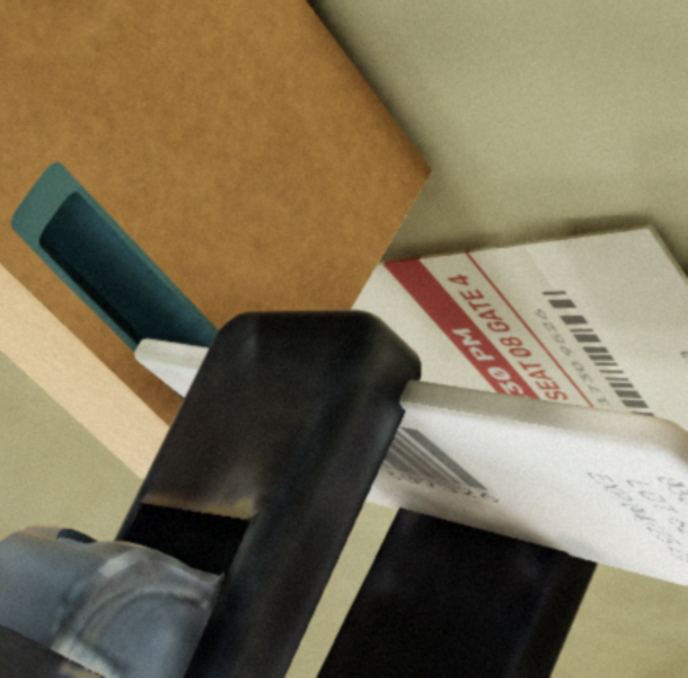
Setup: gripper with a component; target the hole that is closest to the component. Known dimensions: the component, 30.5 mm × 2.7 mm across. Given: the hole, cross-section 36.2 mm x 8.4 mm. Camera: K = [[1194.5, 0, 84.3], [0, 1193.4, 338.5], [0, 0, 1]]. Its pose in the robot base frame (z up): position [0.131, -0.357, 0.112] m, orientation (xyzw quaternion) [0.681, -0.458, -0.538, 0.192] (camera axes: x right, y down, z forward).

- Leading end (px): x=216, y=412
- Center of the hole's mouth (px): x=150, y=313
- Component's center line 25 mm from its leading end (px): x=365, y=445
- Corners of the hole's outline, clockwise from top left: x=73, y=187, x=252, y=376, x=220, y=428, x=34, y=242
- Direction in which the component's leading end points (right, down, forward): [-0.52, -0.09, 0.85]
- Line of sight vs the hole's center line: 37°
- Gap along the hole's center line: 5.7 mm
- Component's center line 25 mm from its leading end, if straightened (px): x=371, y=431
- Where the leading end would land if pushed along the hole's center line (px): x=186, y=408
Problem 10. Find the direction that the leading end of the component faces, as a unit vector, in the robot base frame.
[-0.73, 0.68, -0.07]
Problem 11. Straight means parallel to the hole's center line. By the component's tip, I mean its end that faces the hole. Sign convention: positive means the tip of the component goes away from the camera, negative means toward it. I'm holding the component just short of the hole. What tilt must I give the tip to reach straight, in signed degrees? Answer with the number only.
-2
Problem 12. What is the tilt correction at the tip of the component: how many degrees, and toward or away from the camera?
2° toward the camera
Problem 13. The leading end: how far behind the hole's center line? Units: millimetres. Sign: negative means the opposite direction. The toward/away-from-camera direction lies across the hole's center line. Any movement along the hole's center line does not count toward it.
6.7
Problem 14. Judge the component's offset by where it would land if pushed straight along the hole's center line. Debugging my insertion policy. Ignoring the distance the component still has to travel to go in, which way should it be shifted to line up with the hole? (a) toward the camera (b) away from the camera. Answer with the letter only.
a
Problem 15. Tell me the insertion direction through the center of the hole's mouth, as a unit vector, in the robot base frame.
[-0.74, 0.67, 0.00]
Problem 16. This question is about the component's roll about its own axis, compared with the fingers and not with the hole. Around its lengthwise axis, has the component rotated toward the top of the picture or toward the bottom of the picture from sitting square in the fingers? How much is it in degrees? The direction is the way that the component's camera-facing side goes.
Down, 1°
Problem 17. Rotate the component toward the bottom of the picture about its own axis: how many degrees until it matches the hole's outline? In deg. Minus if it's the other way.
-6
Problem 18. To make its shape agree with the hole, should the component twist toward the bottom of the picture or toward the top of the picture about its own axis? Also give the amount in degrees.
Up, 6°
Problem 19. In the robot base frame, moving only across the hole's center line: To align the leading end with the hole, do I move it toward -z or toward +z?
-z
